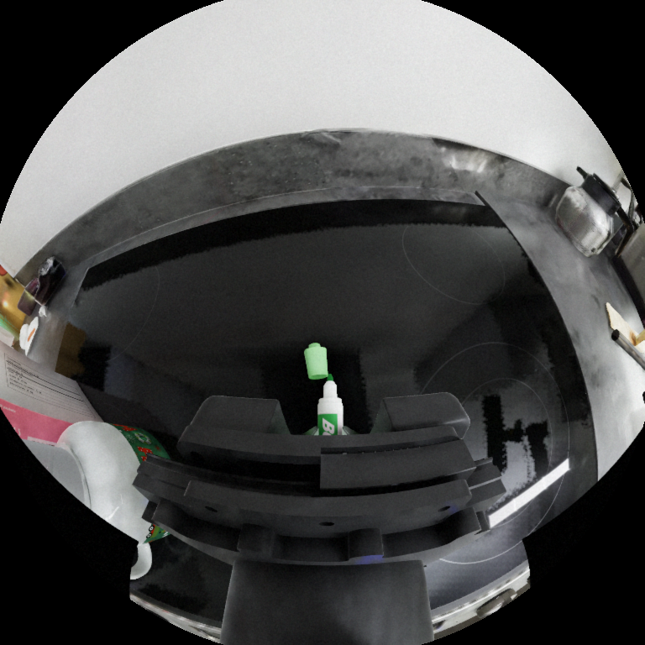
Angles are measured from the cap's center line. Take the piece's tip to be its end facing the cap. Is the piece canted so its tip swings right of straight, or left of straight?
Right
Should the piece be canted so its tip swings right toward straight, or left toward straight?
Left
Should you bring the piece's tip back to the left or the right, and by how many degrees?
The left, 7°
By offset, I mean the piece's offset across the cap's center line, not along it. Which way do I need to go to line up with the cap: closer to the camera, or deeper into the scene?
Deeper into the scene.
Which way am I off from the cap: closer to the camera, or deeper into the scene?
Closer to the camera.
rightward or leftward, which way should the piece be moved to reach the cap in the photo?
leftward
